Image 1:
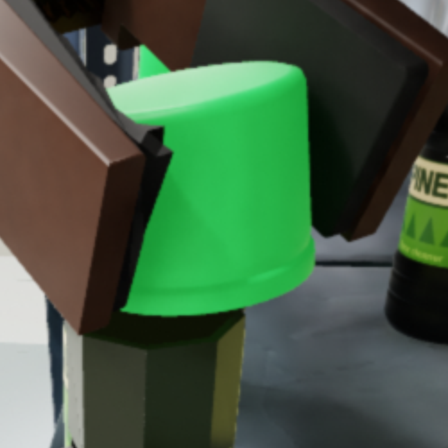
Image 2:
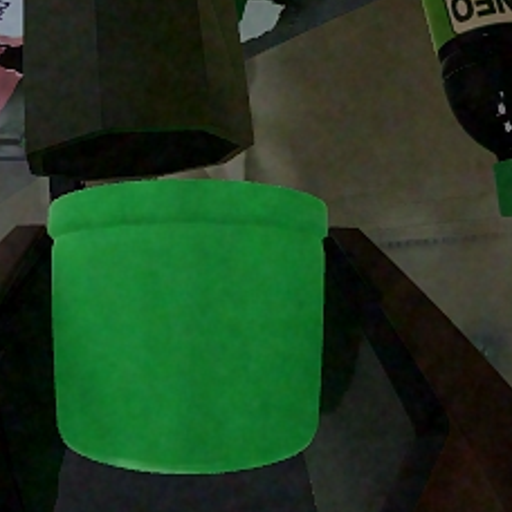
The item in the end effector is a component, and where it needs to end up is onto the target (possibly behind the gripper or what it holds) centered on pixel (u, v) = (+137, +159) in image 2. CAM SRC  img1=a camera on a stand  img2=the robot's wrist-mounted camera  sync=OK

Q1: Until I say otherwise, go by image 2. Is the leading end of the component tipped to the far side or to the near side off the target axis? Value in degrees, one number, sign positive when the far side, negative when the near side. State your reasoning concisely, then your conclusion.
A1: Leading end at (187, 210)
20 mm back along its center line: (187, 391)
If it were straight, that would be at (205, 387)
The difference has a component of 2.9 px to the near side
At about 2.23 px/mm, that's 2.9 / 2.23 = 1.3 mm
Its back end leans asin(1.3 / 20) = 4° that way, so its leading end points to the far side
=> 4
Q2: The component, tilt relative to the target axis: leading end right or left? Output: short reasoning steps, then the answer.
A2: Leading end at (187, 210)
20 mm back along its center line: (187, 391)
If it were straight, that would be at (205, 387)
The difference has a component of 18.1 px left
At about 8.97 px/mm, that's 18.1 / 8.97 = 2.0 mm
Its back end leans asin(2.0 / 20) = 6° that way, so its leading end points right
=> Right
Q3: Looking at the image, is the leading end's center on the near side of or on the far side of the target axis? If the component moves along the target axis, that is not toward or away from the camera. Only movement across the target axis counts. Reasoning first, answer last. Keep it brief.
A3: Image 2: leading end at (187, 210), target at (137, 159)
Image 1: leading end at (194, 271), target at (153, 311)
Let g be the gap along the axis, d the offset away from image 2's camera, and s the offset to the right in image 2
s ≈ 4.8 mm
In image 2 it looks 6.2 mm out along the axis: 0.98 g + 0.22 d - 0.01 s = 6.2
In image 1 it looks 5.7 mm out along the axis: 0.92 g - 0.34 d + 0.22 s = 5.7
Solving: g = 5.9 mm, d = 2.2 mm
=> Far side
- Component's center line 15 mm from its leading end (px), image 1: (187, 165)
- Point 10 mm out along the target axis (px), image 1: (156, 245)
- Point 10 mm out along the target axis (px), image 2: (146, 251)
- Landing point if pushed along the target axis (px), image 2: (182, 159)
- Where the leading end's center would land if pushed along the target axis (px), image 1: (191, 310)
